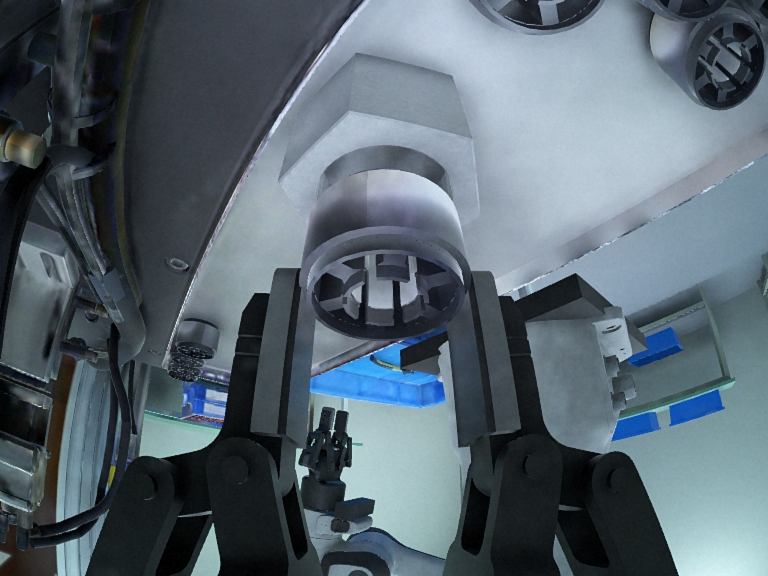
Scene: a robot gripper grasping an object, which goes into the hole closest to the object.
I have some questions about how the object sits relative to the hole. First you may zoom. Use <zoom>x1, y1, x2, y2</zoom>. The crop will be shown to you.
<zoom>210, 30, 570, 390</zoom>
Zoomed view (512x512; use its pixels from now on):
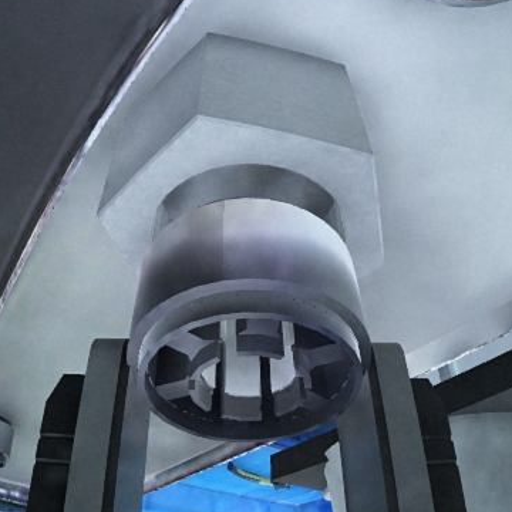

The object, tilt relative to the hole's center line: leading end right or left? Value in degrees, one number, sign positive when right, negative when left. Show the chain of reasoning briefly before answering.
Leading end at (247, 273)
20 mm back along its center line: (249, 366)
If it were straight, that would be at (247, 376)
The difference has a component of 1.9 px right
At about 6.74 px/mm, that's 1.9 / 6.74 = 0.3 mm
Its tail end leans asin(0.3 / 20) = 1° that way, so its leading end points left
Final answer: -1

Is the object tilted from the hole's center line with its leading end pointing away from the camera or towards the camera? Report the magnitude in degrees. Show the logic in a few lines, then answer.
If it were straight, the object would be seen about 51° from end-on
It's seen about 43° from end-on
Its tail end leans 51 - 43 = 8° towards the camera, so its leading end points away from the camera
Final answer: 8 degrees away

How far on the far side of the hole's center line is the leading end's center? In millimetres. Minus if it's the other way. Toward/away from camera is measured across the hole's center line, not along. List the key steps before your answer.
Leading end at (247, 273), hole at (248, 240)
Gap along the axis ≈ 11.7 mm
Pushed straight in, it lands at (246, 225)
Its miss has a component of 14.9 px towards the camera
Scale that way ≈ 3.64 px/mm
Offset = 14.9 / 3.64 = 4.1 mm
Final answer: -4.1
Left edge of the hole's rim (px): (151, 242)
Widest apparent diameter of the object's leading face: 185 px
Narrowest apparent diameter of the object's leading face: 137 px
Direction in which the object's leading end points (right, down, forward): [-0.02, -0.80, 0.60]
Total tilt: 8 degrees
